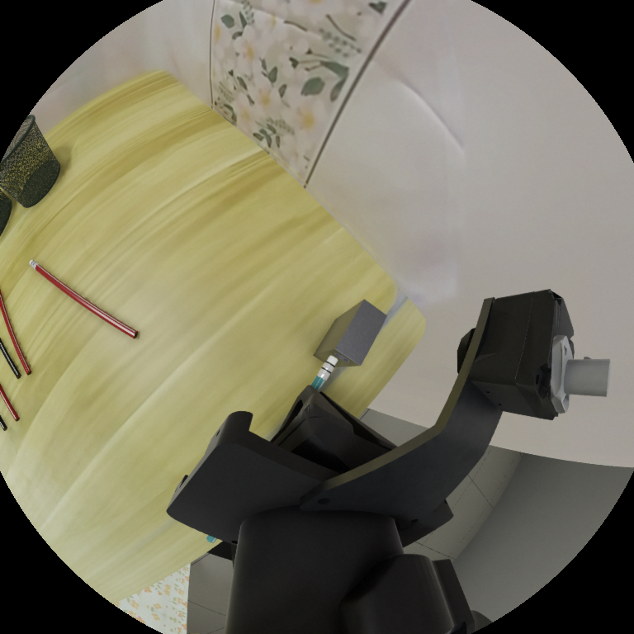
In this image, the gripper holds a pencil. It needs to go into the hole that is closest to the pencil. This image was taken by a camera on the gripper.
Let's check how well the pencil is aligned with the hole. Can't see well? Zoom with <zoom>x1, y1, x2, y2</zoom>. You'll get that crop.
<zoom>270, 320, 370, 420</zoom>
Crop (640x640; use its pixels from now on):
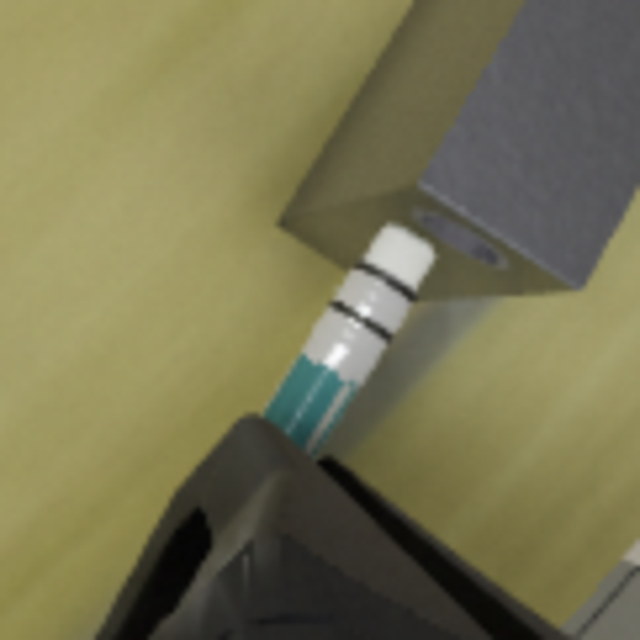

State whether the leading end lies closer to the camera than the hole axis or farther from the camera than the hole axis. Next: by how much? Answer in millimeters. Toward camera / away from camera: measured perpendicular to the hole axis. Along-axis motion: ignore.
Can't tell exactly from this view: probably between 10.0 mm closer and 2.0 mm farther. A closer look or another angle would help.

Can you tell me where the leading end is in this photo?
(412, 237)

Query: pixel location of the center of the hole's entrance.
(459, 238)

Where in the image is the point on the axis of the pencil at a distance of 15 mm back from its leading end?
(340, 353)

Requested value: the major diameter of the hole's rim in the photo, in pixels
91

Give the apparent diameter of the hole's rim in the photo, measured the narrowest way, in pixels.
20

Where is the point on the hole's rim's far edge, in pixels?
(454, 246)

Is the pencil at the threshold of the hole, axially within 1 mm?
no

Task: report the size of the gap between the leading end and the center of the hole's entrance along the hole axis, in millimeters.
3.0

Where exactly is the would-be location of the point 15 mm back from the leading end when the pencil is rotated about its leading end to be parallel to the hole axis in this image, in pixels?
(341, 353)

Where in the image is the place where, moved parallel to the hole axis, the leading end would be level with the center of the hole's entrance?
(425, 214)

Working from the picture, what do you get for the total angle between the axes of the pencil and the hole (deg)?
3
